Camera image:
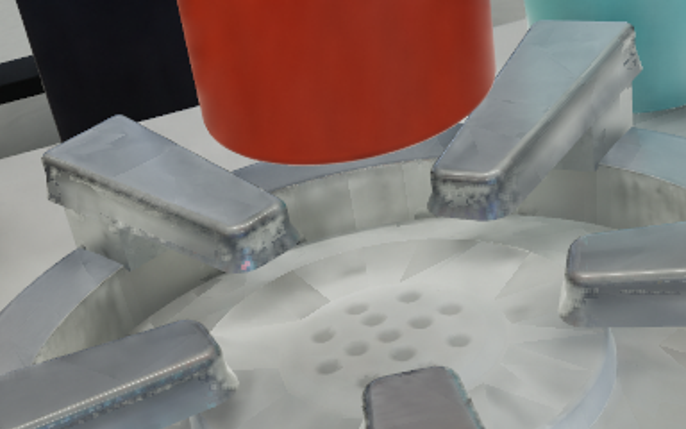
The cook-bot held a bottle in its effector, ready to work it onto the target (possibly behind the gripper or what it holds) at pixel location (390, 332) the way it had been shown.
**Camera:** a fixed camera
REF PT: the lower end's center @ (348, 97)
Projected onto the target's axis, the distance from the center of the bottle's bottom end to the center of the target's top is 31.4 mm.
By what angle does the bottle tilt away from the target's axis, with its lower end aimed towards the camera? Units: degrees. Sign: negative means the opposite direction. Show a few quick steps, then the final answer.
Lower end at (348, 97)
10 mm back along its center line: (336, 18)
If it were straight, that would be at (334, 17)
The difference has a component of 0.9 px towards the camera
At about 3.05 px/mm, that's 0.9 / 3.05 = 0.3 mm
Its top leans asin(0.3 / 10) = 2° that way, so its lower end points away from the camera
So: -2

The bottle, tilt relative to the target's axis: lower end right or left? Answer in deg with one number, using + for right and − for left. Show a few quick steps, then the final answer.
Lower end at (348, 97)
10 mm back along its center line: (336, 18)
If it were straight, that would be at (334, 17)
The difference has a component of 1.2 px right
At about 8.61 px/mm, that's 1.2 / 8.61 = 0.1 mm
Its top leans asin(0.1 / 10) = 1° that way, so its lower end points left
So: -1

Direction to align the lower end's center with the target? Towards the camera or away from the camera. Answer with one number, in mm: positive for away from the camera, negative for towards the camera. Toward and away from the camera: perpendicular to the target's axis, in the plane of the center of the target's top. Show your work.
Lower end at (348, 97), target at (390, 332)
Gap along the axis ≈ 31.4 mm
Pushed straight on, it lands at (384, 313)
Its miss has a component of 20.5 px away from the camera
Scale that way ≈ 4.06 px/mm
Offset = 20.5 / 4.06 = 5.0 mm
So: -5.0
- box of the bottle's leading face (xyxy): [205, 33, 496, 170]
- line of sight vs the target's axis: 57 degrees
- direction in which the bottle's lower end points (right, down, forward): [0.19, 0.77, 0.61]
